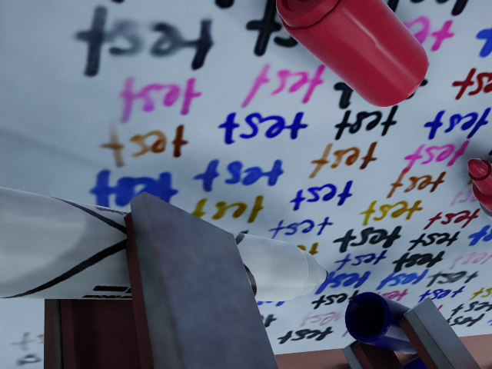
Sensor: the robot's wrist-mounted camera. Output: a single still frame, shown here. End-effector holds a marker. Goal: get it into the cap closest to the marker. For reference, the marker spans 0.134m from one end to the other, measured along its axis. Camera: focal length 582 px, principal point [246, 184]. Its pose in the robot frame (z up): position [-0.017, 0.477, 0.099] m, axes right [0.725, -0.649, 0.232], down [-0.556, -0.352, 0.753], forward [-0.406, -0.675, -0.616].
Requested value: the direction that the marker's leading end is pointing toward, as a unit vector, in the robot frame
[-0.03, -0.97, -0.25]
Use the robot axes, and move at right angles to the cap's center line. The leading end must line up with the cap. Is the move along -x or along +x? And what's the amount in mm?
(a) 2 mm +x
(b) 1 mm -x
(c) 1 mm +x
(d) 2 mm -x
d
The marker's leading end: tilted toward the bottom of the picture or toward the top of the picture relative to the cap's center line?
Up
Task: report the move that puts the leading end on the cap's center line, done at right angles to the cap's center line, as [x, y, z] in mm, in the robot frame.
[-2.4, -0.2, 8.5]
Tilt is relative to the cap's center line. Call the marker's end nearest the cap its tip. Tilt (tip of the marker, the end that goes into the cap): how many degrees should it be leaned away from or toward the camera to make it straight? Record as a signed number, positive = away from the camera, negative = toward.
-10°
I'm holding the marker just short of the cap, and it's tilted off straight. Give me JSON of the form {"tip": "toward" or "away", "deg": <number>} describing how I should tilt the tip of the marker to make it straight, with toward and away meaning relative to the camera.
{"tip": "toward", "deg": 10}
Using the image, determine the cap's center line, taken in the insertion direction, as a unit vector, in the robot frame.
[0.00, -1.00, -0.03]
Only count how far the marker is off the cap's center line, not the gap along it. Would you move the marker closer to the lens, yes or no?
Yes
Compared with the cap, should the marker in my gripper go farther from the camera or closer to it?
It should go closer to the camera.
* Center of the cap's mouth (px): [365, 316]
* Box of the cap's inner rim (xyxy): [347, 295, 385, 338]
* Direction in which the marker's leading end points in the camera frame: [0.55, 0.17, 0.82]
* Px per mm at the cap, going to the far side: 2.8
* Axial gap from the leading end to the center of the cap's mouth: 21 mm
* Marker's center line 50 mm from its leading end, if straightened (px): [215, 230]
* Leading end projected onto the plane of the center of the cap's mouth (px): [362, 290]
